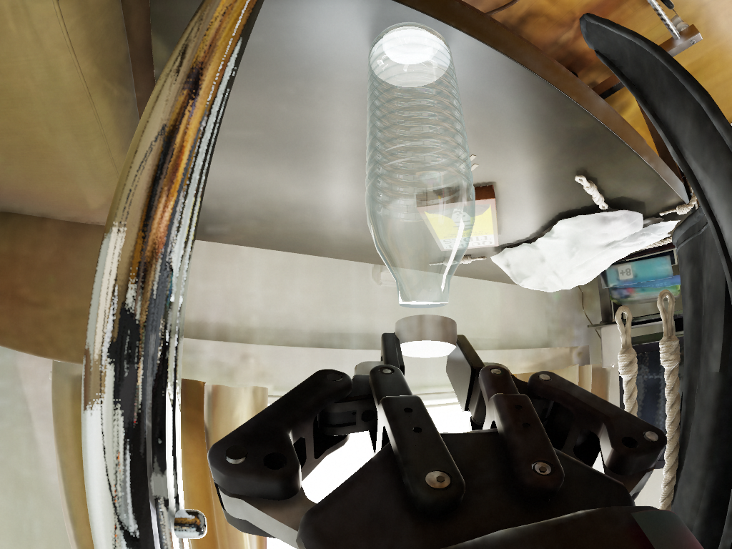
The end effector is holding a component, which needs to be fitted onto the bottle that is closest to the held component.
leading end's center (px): (425, 325)
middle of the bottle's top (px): (423, 304)
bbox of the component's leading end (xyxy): [395, 314, 456, 335]
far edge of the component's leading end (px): (425, 335)
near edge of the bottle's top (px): (423, 299)
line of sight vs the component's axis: 70.7 deg
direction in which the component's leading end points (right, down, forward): [0.06, -0.89, 0.46]
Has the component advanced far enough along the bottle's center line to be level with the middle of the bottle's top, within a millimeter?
no
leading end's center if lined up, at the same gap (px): (424, 327)
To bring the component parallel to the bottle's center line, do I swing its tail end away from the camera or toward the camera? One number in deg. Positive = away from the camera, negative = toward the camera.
12.7
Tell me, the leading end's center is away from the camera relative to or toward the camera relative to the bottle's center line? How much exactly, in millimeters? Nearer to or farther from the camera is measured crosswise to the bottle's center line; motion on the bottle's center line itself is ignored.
Hard to tell from this view: somewhere between 15.0 mm toward and 3.0 mm toward. I'd look again from closer, or from another side.
